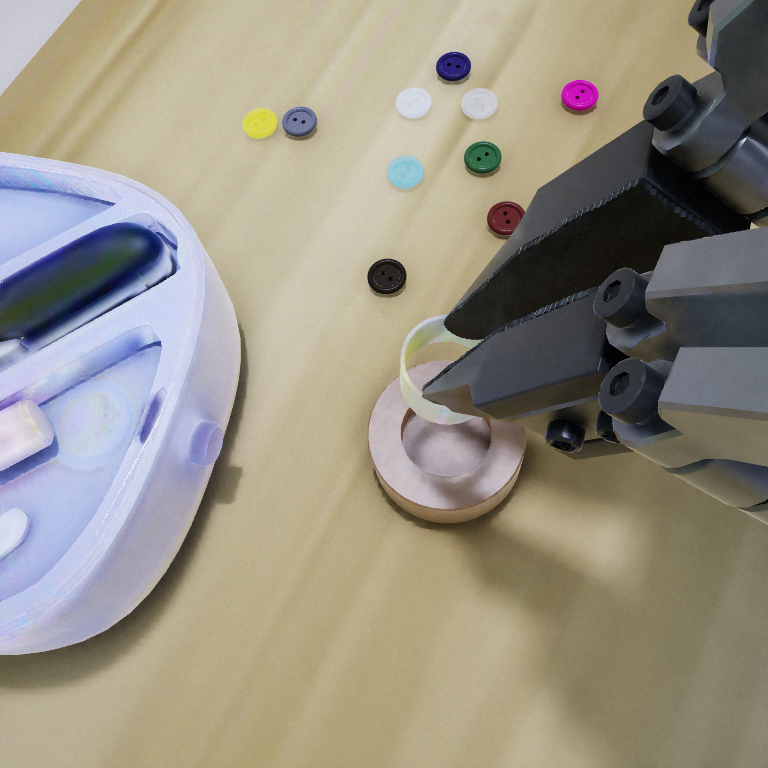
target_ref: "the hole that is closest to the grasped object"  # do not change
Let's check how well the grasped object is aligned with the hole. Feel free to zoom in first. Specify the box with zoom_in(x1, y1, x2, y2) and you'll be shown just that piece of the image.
zoom_in(280, 300, 530, 550)
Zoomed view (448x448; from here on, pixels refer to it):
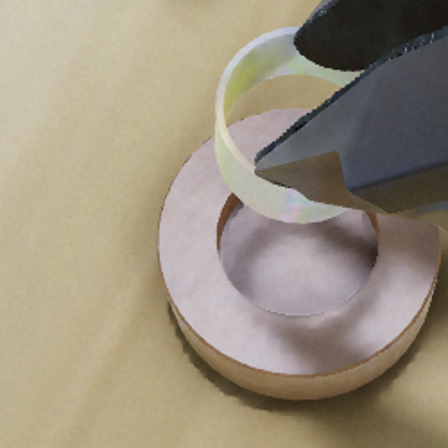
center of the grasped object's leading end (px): [298, 143]
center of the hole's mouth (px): [297, 236]
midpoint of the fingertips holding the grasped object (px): [288, 118]
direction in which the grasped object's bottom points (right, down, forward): [0.01, 0.38, 0.93]
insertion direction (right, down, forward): [0.09, 0.38, 0.92]
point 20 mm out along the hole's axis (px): [294, 184]
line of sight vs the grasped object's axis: 23°
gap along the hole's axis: 29 mm
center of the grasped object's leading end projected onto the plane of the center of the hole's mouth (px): [302, 224]
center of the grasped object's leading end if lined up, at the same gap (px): [292, 156]

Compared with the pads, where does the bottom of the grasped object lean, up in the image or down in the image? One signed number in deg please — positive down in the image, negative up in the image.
0

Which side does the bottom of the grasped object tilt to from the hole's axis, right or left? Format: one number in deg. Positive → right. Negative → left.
-5

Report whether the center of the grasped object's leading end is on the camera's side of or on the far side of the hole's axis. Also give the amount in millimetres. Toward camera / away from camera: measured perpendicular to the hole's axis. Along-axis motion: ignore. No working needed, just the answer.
far side, 2 mm

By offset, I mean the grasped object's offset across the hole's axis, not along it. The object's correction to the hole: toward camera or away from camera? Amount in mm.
Toward camera, 2 mm.

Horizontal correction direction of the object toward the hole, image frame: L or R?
L
